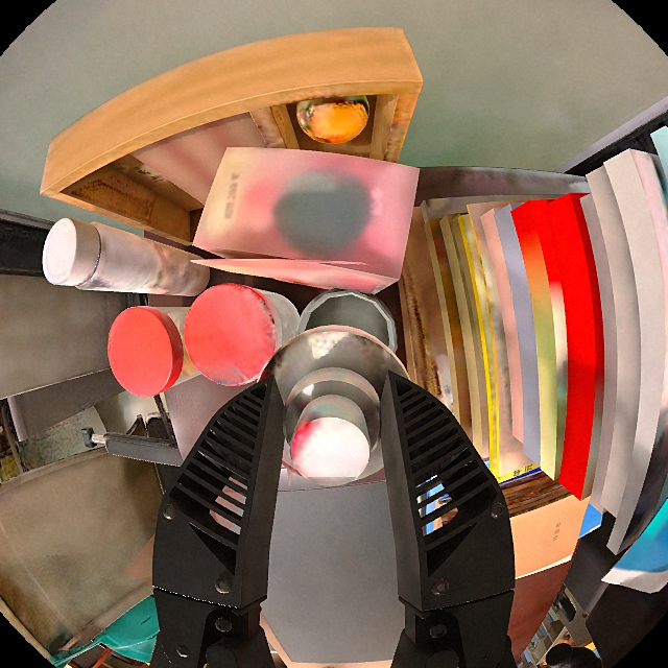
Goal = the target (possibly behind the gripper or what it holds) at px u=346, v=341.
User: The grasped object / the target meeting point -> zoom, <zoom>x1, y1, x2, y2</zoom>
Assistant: <zoom>140, 200, 440, 500</zoom>
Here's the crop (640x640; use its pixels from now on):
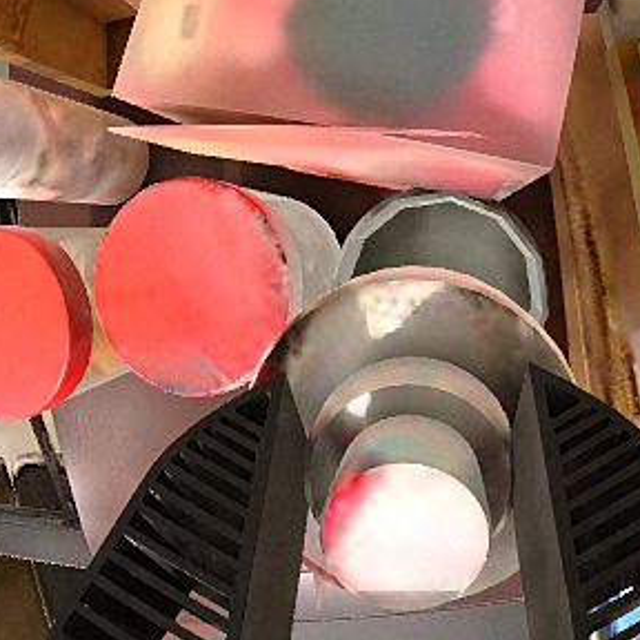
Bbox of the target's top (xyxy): [331, 191, 547, 407]
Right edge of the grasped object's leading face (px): (566, 418)
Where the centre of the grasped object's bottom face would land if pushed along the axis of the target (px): (421, 380)
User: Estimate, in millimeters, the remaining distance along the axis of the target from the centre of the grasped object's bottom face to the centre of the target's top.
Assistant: Unclear from nearly end-on: probably 24 to 41 mm. A look from the side would help.
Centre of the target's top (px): (439, 301)
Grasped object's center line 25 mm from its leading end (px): (411, 460)
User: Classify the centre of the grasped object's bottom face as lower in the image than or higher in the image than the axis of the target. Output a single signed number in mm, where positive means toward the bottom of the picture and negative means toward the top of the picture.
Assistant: 20.2
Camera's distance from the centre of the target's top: 15.9 cm
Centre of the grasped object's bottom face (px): (415, 419)
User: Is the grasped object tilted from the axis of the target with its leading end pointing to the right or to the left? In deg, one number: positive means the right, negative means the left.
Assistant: -1
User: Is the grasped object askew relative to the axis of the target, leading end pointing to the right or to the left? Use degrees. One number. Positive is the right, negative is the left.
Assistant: -1
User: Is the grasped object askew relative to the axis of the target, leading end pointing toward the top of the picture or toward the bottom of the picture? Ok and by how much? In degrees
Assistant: 1° down
